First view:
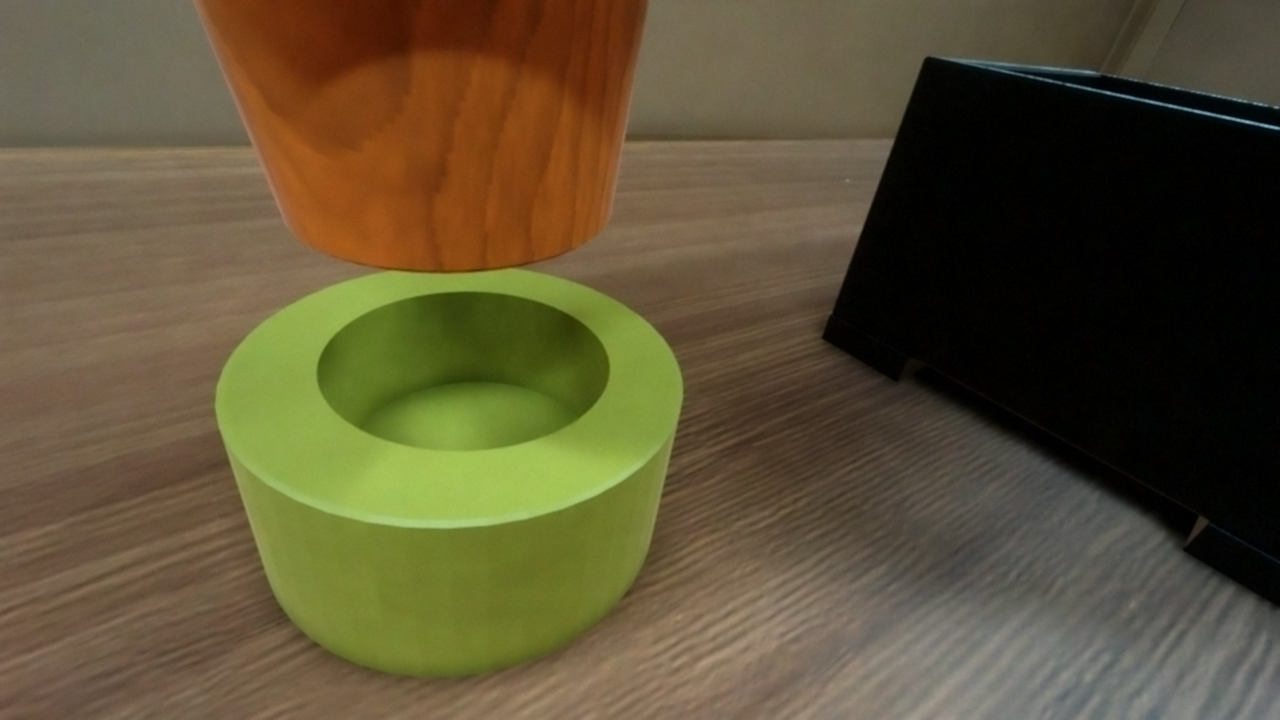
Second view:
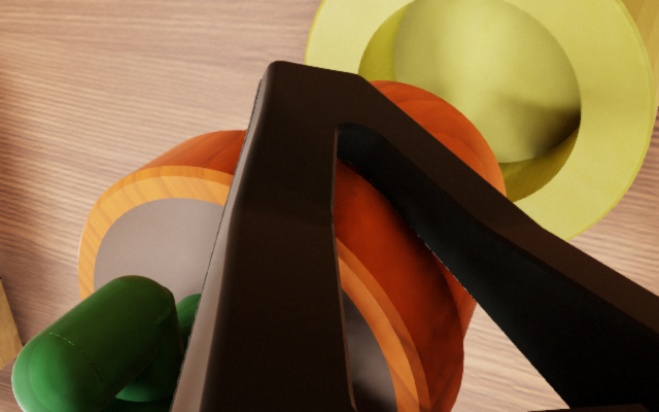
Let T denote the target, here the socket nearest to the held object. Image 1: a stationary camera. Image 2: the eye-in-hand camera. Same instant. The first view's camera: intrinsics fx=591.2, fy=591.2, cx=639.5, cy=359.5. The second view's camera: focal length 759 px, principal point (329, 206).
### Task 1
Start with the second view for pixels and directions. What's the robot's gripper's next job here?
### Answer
Swing the held object's tail end 3 degrees right, pivoting on its leading end. Move the held object 4 mm right and 6 mm up in the image. Then slide it straight in.

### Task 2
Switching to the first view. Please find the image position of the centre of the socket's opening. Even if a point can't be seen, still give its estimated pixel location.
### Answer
(472, 356)

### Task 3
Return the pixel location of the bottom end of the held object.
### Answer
(458, 209)

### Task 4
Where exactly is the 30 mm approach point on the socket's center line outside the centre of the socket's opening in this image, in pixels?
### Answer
(469, 195)

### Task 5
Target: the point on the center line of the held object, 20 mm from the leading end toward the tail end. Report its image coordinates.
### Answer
(444, 56)

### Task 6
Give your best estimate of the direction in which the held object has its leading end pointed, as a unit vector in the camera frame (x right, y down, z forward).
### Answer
[-0.08, 0.83, 0.56]

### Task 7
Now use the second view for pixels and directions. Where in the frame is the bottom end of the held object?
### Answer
(396, 188)

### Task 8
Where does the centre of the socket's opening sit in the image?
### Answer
(461, 107)

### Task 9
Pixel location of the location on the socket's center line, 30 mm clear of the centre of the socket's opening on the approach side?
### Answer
(416, 166)

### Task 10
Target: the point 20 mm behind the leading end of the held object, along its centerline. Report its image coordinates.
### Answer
(350, 236)

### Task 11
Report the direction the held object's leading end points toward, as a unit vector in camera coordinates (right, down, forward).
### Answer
[0.47, -0.44, 0.76]

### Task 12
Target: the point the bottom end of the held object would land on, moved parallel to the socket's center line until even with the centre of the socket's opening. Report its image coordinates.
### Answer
(444, 126)

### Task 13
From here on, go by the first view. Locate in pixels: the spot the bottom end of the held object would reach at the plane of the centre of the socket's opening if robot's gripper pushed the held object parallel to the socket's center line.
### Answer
(463, 377)

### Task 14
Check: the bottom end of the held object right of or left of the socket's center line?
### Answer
Left

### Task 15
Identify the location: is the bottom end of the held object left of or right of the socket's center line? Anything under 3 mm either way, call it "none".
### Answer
none
